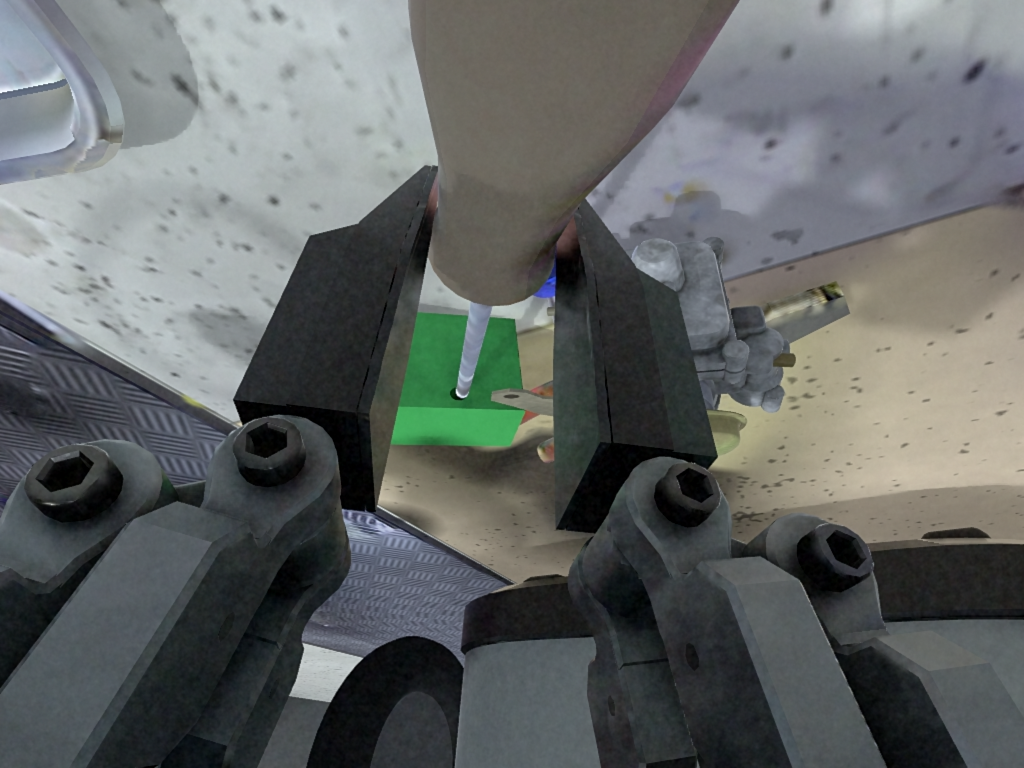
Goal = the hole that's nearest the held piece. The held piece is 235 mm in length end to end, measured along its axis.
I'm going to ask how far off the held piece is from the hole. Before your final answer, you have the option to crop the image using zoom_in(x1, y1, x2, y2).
zoom_in(410, 330, 510, 430)
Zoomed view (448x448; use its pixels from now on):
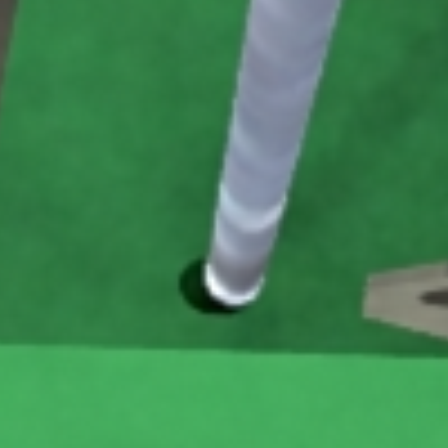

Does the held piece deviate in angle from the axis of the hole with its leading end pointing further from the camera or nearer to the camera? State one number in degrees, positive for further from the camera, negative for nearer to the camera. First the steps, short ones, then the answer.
If it were straight, the held piece would be seen about 33° from end-on
It's seen about 12° from end-on
Its rear end leans 33 - 12 = 21° nearer to the camera, so its leading end points further from the camera
Answer: 21

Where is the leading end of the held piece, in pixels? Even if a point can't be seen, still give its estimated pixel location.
(234, 277)

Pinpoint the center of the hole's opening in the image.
(215, 286)

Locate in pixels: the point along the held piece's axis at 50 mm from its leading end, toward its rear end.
(275, 153)

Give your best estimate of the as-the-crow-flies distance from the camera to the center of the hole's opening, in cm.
24.2 cm

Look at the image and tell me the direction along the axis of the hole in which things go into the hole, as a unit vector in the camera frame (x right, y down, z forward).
[-0.20, 0.55, 0.81]

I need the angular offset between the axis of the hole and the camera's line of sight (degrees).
33 deg

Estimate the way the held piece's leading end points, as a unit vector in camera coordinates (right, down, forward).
[-0.15, 0.21, 0.97]

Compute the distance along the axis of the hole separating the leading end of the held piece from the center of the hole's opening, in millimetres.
2.0 mm

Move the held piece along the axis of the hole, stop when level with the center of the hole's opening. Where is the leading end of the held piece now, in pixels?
(232, 288)

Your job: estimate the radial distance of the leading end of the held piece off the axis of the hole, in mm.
1.6 mm
